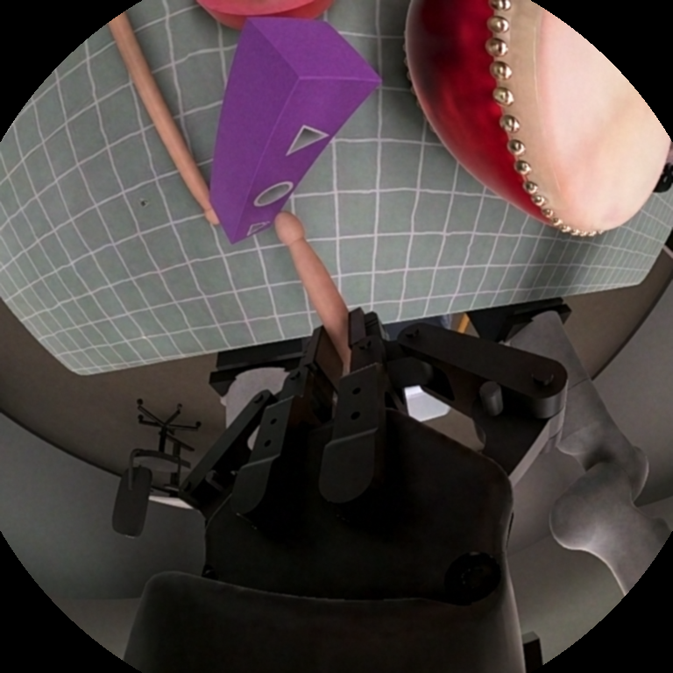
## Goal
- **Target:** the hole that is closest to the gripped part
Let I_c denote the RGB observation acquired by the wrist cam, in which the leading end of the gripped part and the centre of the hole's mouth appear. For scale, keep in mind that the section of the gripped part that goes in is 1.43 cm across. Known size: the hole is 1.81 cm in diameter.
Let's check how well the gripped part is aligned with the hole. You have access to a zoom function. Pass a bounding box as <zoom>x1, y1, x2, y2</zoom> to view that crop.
<zoom>210, 140, 360, 290</zoom>
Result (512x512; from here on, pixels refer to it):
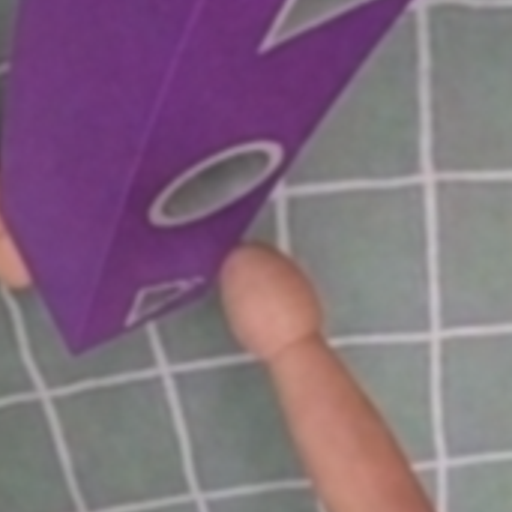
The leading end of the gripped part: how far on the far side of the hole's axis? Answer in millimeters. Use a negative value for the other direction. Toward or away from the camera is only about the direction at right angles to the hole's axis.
8.5
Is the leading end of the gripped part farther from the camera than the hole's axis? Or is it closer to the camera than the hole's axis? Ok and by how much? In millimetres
Farther, 8.5 mm
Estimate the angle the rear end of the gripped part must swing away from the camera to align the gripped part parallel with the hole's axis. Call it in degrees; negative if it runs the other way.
5
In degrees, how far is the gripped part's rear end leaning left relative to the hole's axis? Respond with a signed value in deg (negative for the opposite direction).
1
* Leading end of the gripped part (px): (241, 248)
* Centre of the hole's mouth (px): (216, 184)
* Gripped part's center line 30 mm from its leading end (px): (326, 410)
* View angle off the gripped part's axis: 69°
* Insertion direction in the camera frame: [-0.47, -0.85, -0.23]
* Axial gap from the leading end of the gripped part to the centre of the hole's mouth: 8.6 mm
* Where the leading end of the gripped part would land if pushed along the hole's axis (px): (216, 204)
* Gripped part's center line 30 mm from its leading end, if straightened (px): (330, 410)
